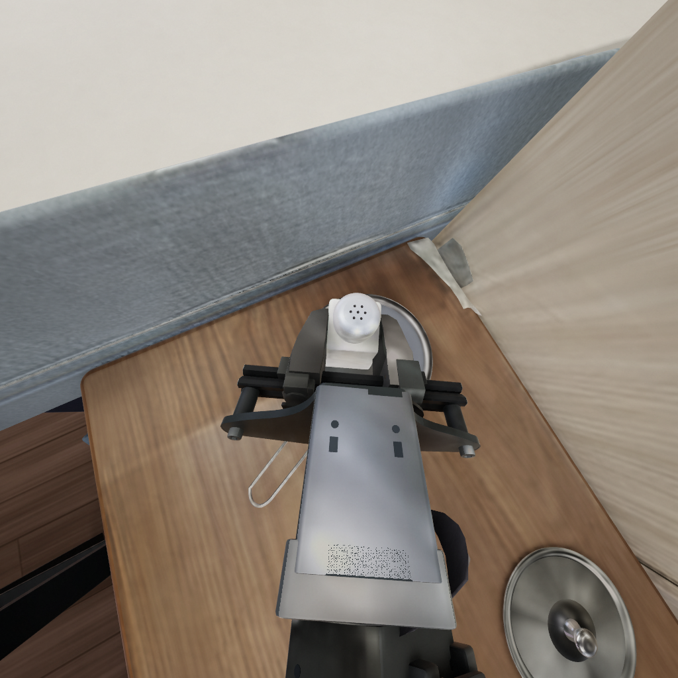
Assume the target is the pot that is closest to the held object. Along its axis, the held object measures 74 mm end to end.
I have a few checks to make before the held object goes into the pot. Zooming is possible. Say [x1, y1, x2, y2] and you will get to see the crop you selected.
[250, 220, 550, 520]
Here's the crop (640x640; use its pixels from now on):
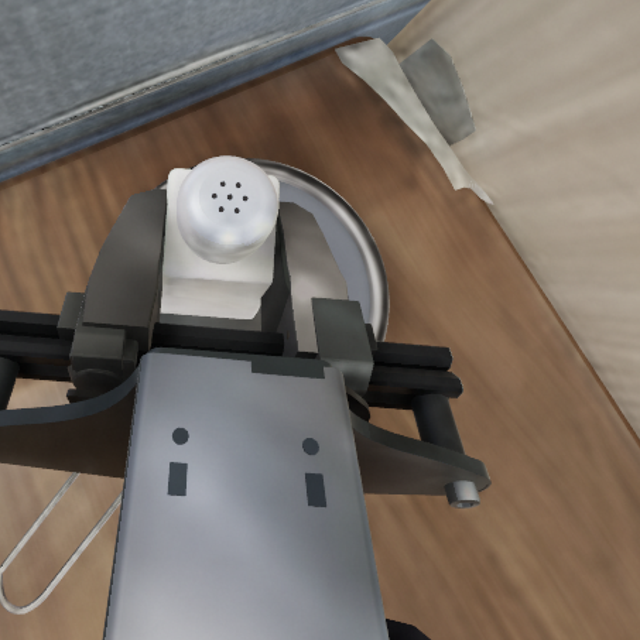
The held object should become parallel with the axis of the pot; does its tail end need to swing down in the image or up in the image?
Up
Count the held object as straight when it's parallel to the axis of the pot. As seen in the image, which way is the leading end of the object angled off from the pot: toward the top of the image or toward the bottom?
top
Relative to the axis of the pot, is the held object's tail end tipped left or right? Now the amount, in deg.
1 degree left
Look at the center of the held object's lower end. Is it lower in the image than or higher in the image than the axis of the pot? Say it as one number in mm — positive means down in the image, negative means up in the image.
-5.8
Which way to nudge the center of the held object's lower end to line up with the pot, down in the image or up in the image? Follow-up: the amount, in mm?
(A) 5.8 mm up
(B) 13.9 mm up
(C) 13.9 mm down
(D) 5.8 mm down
D
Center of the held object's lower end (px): (208, 268)
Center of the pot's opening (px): (248, 286)
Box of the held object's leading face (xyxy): [155, 218, 258, 320]
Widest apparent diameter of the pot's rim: 267 px
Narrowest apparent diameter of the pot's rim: 255 px
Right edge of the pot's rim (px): (379, 288)
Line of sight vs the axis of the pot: 15 degrees
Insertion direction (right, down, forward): [-0.04, 0.27, 0.96]
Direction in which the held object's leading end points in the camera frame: [-0.02, 0.23, 0.97]
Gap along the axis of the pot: 3.7 mm
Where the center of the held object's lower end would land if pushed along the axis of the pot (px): (207, 270)
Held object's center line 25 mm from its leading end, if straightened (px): (214, 248)
